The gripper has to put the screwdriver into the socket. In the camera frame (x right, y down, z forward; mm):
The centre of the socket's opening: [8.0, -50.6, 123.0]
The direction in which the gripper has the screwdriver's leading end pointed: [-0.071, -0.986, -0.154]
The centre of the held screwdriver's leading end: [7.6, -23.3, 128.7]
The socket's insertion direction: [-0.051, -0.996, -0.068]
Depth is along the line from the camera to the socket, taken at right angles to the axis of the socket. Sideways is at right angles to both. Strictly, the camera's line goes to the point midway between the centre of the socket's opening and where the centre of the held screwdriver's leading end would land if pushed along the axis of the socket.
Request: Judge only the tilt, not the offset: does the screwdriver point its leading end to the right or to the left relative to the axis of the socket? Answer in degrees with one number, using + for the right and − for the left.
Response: -1

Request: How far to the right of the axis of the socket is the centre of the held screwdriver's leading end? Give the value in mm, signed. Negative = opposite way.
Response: -2

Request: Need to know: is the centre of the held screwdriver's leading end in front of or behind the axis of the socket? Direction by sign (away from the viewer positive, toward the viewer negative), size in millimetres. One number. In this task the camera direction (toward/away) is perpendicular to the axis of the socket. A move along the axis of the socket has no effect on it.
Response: 4

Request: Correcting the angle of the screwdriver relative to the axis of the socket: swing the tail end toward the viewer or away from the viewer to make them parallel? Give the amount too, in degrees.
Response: 5° toward
